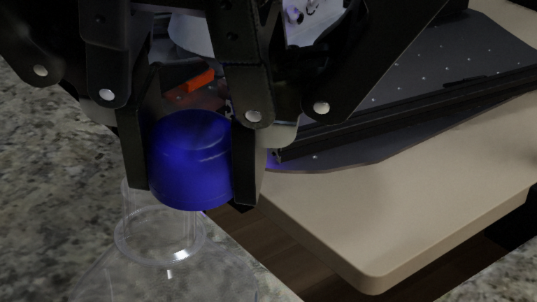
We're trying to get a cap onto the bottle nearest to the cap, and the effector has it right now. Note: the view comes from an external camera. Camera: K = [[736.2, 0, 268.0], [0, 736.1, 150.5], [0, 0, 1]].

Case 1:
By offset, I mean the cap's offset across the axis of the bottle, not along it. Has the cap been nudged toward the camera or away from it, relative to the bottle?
Toward it

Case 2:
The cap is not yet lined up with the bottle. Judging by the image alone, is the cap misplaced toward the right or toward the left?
Toward the right

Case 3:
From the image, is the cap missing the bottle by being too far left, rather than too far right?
No

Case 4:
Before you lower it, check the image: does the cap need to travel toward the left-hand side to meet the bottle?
Yes

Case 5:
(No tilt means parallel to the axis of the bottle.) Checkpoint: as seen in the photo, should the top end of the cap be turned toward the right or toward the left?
right

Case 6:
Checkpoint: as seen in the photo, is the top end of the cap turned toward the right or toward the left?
left

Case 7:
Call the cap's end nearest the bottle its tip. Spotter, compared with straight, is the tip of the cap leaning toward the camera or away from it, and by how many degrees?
Away from the camera, 6°

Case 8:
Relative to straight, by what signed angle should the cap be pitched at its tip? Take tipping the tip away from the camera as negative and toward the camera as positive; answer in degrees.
+6°
